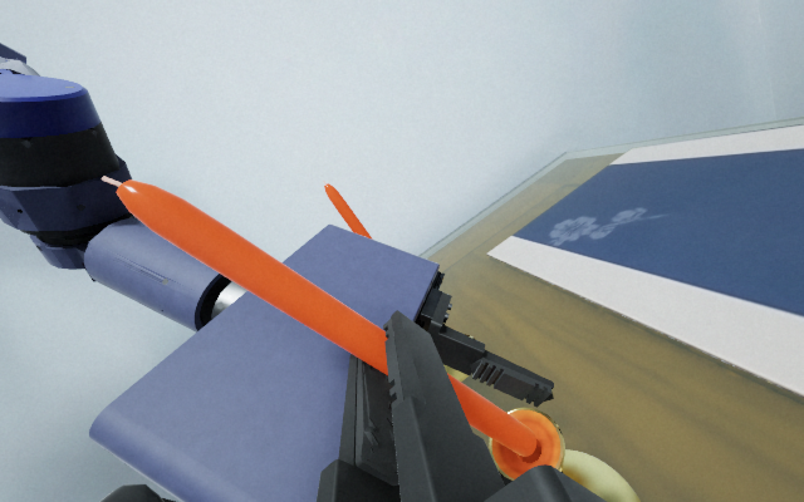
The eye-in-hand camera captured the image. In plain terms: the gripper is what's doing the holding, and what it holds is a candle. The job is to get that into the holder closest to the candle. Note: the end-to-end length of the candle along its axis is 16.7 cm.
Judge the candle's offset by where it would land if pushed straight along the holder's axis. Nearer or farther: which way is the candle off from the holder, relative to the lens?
Nearer
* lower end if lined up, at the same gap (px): (514, 428)
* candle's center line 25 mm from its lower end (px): (490, 419)
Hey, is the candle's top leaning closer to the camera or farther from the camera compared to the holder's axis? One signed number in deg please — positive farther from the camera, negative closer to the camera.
-4.3
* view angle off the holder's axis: 34.1 deg
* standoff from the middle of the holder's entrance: 10.6 mm
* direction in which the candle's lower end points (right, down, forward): [0.71, 0.60, 0.36]
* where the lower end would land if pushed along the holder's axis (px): (534, 455)
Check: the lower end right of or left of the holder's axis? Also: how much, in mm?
0.7 mm right
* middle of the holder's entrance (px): (523, 442)
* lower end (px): (525, 441)
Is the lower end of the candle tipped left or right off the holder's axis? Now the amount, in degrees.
14.7 deg right
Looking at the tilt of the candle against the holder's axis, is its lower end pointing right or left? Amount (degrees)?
14.7 deg right
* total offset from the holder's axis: 7.4 mm
